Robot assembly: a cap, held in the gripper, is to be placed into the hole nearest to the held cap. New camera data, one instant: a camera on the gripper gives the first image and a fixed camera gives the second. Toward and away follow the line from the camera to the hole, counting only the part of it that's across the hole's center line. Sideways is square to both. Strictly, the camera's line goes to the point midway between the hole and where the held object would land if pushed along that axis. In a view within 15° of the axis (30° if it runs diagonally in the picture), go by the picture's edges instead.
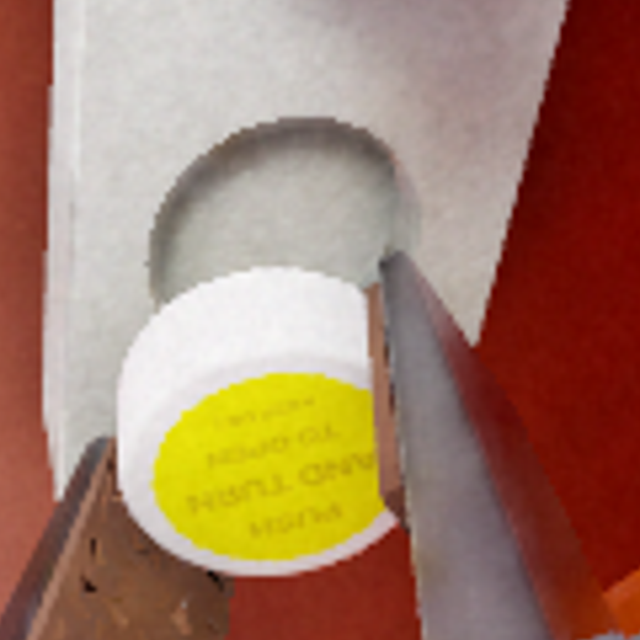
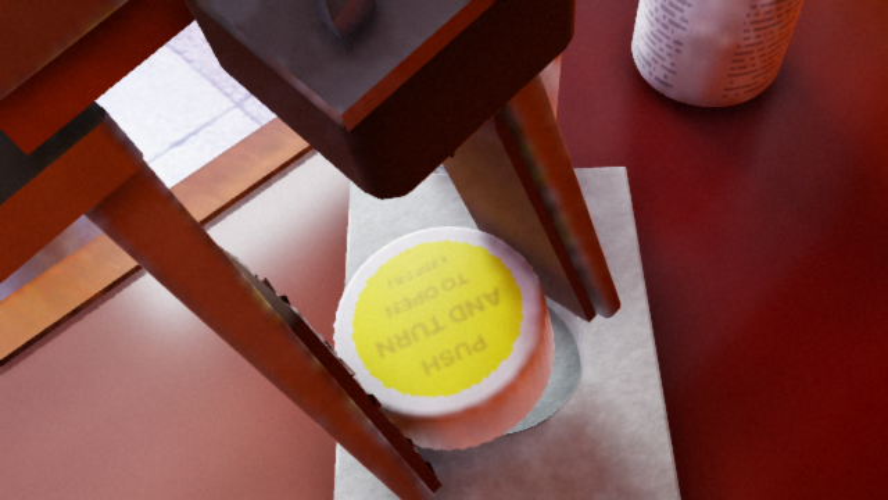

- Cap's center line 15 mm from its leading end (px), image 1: x=280, y=472
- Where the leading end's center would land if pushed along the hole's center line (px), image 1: x=233, y=316
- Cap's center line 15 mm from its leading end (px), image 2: x=435, y=315
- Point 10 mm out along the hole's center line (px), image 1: x=310, y=287
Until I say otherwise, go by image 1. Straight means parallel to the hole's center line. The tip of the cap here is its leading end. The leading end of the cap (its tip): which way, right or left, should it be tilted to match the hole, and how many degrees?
Left, 10°
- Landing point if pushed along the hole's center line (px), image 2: x=455, y=393
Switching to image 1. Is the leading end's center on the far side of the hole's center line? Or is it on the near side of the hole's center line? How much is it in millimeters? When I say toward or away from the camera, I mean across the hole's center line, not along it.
Far side, 5.9 mm
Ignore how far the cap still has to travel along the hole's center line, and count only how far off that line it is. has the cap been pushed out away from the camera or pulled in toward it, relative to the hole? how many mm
pushed out away from the camera, 5.9 mm
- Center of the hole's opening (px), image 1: x=288, y=249
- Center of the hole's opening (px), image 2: x=487, y=344
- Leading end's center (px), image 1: x=267, y=390
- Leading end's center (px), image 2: x=453, y=351
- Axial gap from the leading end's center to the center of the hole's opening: 17.4 mm
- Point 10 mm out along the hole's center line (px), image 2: x=487, y=320
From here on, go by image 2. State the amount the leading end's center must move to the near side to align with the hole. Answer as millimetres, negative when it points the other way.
-10.7
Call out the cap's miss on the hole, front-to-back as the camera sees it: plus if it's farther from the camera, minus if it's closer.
-10.7 mm
